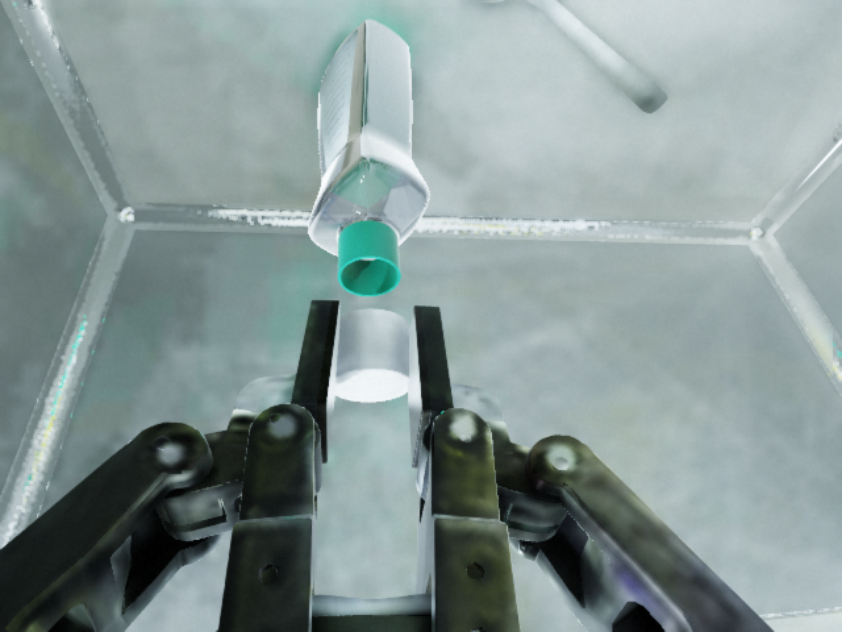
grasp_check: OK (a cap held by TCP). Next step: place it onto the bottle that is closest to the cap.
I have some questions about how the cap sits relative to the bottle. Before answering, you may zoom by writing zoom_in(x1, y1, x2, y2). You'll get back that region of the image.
zoom_in(230, 200, 460, 430)
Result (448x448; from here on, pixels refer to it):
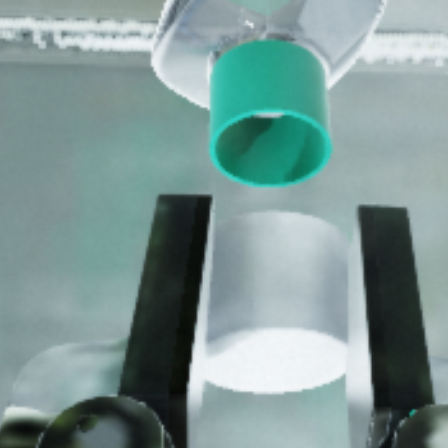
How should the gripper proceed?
Tilt the cap's rear end 4° to the near side, pivoting on its leading end. Move the cap 3 mm to the far side. Then push it straight on.
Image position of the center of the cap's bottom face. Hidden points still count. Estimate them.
(272, 251)
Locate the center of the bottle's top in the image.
(271, 150)
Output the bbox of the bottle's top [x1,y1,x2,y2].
[210, 109, 331, 187]
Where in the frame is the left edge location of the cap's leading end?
(193, 253)
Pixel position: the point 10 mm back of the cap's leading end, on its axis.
(273, 312)
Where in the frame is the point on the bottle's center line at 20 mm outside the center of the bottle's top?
(274, 251)
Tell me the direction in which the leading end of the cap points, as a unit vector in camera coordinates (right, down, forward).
[-0.06, -0.86, 0.51]
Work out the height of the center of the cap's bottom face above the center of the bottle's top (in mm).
22 mm
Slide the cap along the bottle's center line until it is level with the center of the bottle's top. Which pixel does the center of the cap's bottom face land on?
(268, 139)
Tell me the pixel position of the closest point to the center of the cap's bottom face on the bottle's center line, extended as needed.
(275, 262)
